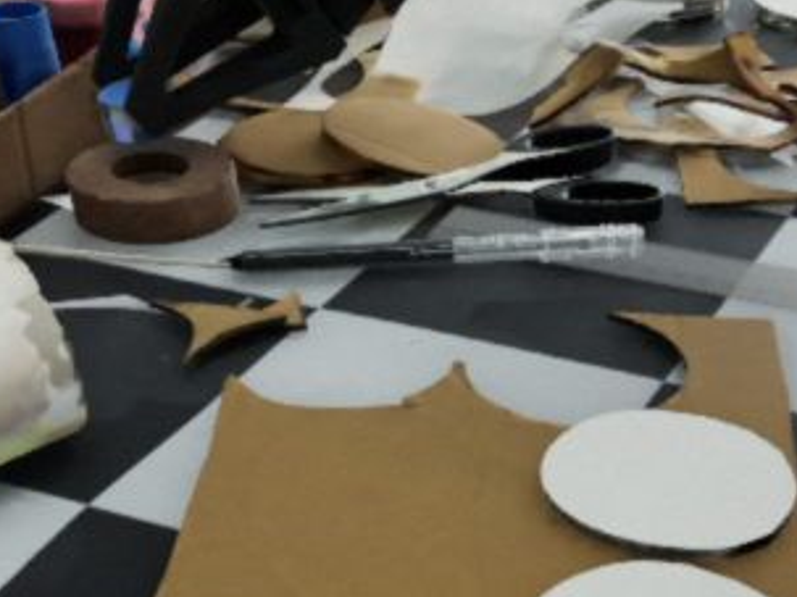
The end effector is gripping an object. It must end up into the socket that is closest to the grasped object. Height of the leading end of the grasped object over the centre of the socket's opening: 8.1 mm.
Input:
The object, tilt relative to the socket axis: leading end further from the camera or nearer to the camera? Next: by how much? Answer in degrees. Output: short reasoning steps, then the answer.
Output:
If it were straight, the object would be seen about 71° from end-on
It's seen about 70° from end-on
Its back end leans 71 - 70 = 1° nearer to the camera, so its leading end points further from the camera
Final answer: Further, 1 degree

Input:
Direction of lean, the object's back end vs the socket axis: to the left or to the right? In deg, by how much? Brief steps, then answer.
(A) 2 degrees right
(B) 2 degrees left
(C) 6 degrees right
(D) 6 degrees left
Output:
Leading end at (144, 126)
10 mm back along its center line: (136, 96)
If it were straight, that would be at (139, 96)
The difference has a component of 2.7 px to the left
At about 2.76 px/mm, that's 2.7 / 2.76 = 1.0 mm
Its back end leans asin(1.0 / 10) = 6° that way, so its leading end points to the right
Final answer: D
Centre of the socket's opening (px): (150, 167)
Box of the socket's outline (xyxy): [110, 151, 190, 183]
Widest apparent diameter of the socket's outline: 80 px
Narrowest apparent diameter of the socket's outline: 31 px
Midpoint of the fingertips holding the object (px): (120, 109)
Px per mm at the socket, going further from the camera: 1.1
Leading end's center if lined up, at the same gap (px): (145, 143)
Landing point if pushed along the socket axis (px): (149, 149)
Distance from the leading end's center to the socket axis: 16.9 mm
